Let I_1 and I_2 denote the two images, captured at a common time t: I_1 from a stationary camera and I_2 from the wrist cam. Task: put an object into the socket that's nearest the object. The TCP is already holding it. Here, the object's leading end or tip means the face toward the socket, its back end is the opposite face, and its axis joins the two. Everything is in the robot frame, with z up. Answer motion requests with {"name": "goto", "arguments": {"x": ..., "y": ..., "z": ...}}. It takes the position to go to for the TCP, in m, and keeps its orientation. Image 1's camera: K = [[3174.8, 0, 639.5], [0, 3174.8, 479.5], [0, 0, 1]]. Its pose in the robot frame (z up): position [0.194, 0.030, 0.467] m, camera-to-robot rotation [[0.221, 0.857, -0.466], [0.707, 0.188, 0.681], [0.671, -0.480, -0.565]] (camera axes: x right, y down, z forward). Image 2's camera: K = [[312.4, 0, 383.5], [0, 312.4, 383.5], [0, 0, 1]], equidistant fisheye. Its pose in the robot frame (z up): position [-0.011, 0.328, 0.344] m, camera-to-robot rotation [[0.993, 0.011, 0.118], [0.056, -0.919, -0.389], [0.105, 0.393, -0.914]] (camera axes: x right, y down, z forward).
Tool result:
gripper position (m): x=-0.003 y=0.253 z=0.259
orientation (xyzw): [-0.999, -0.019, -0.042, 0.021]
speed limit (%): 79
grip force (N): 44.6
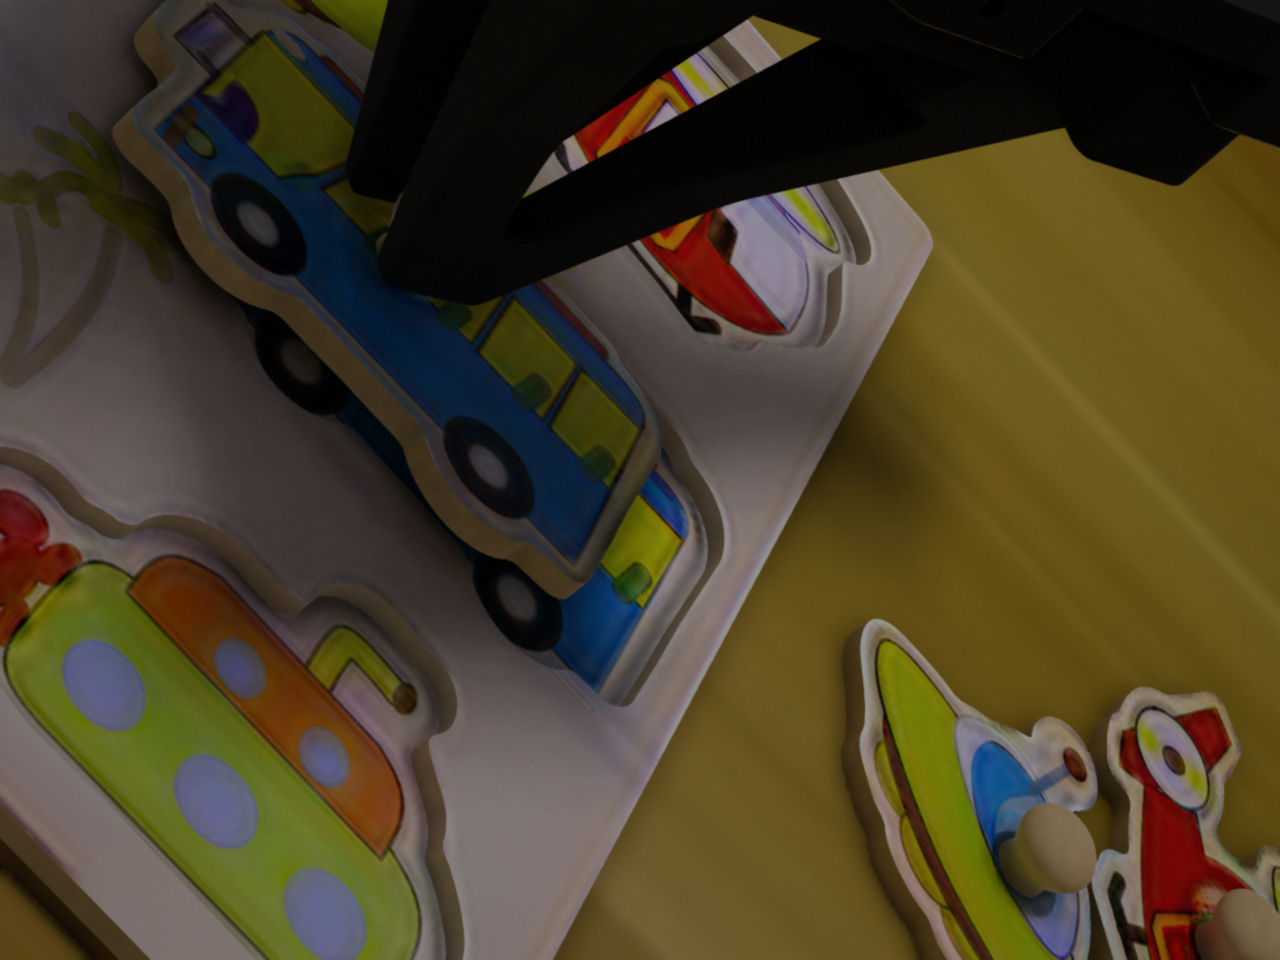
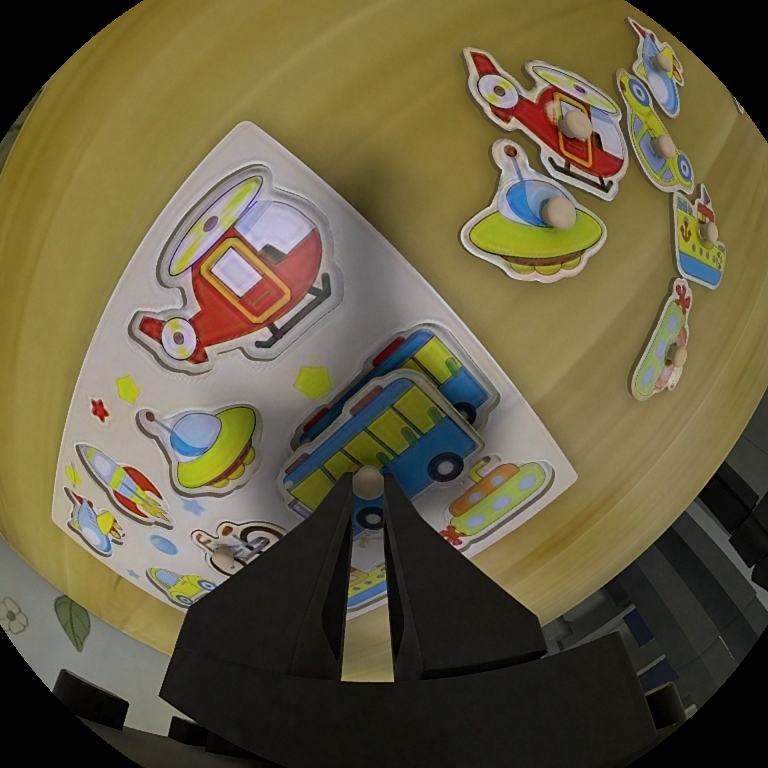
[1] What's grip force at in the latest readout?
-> 44.6 N

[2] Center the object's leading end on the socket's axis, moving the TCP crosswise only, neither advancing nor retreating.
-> {"name": "goto", "arguments": {"x": 0.004, "y": 0.267, "z": 0.259}}

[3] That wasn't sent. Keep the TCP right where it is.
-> {"name": "goto", "arguments": {"x": -0.003, "y": 0.253, "z": 0.259}}
